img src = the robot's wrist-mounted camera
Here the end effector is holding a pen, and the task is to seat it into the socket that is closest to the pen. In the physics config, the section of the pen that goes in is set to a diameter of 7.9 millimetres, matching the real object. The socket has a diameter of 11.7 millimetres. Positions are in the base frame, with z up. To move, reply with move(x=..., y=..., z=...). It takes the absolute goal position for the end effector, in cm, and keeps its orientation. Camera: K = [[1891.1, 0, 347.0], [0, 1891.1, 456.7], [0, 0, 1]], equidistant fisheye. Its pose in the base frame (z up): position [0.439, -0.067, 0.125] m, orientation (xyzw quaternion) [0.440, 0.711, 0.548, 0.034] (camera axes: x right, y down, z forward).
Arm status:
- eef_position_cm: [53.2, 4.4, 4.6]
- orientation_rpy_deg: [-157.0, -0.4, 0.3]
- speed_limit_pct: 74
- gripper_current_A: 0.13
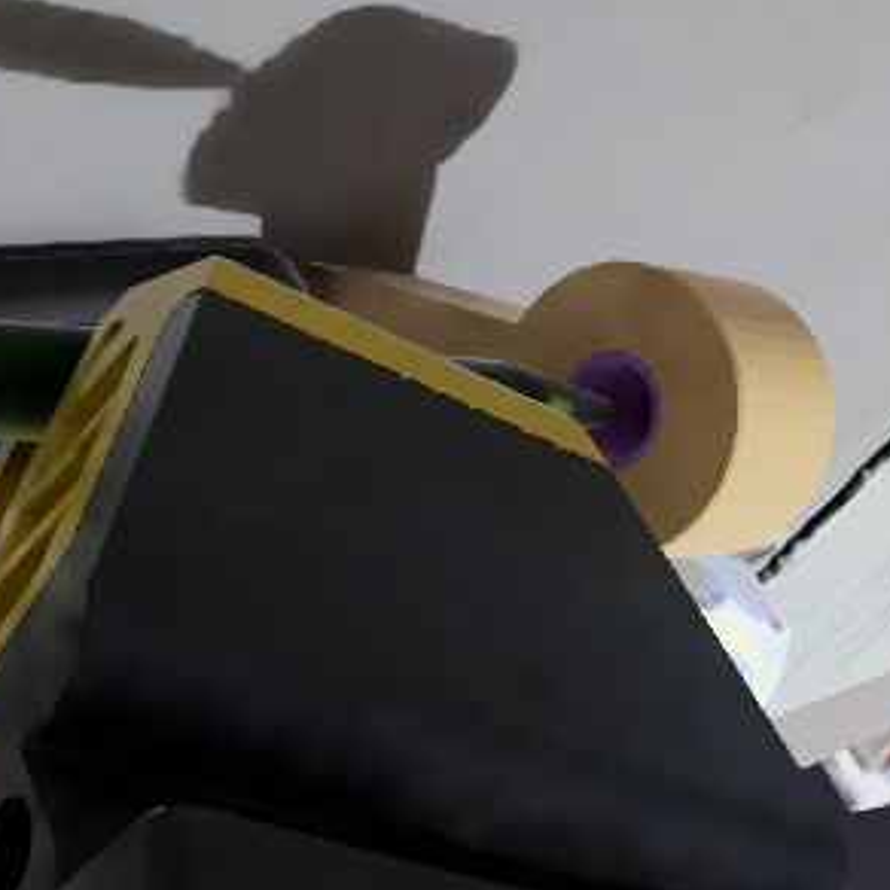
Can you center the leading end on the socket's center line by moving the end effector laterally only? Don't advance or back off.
move(x=53.5, y=4.4, z=4.3)
